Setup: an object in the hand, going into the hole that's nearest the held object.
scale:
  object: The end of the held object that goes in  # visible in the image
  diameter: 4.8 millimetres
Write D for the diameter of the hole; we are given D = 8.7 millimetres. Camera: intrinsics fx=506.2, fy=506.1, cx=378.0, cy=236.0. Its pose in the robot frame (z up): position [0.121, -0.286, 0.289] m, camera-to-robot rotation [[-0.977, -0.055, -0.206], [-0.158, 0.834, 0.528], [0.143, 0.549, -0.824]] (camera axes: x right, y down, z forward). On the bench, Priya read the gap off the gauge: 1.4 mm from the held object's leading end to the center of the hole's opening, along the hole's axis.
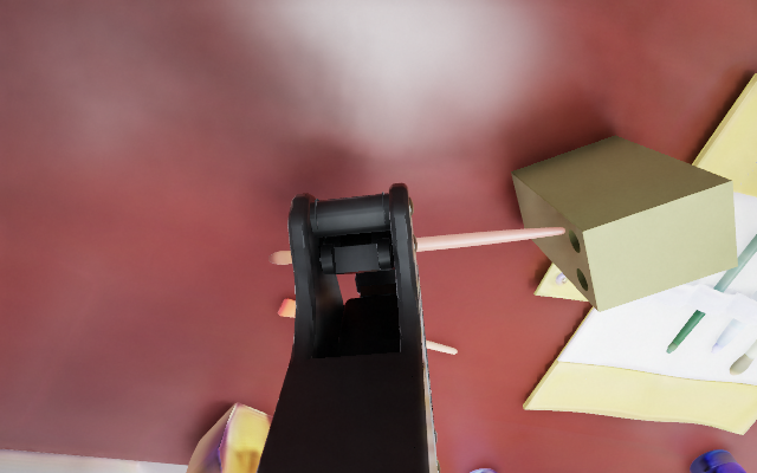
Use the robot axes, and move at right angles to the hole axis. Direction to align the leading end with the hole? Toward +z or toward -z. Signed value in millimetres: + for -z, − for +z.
-4.3
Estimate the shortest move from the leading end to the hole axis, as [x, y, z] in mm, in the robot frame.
[-1.2, 2.3, 4.3]
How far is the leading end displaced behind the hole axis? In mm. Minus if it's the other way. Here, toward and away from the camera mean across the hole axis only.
1.6
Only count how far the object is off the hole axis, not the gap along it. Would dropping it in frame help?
Yes
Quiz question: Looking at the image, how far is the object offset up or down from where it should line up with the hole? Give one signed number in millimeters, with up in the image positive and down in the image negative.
+4.8 mm
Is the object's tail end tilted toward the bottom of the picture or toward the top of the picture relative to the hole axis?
up
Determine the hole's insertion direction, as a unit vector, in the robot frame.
[-0.89, -0.45, 0.00]
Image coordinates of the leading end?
[564, 230]
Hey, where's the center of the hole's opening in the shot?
[574, 241]
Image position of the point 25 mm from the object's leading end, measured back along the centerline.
[493, 237]
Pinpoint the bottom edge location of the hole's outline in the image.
[579, 253]
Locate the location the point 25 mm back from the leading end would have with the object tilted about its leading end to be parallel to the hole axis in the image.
[497, 253]
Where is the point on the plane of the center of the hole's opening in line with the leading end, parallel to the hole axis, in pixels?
[568, 229]
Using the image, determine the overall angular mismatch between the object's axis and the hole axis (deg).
14
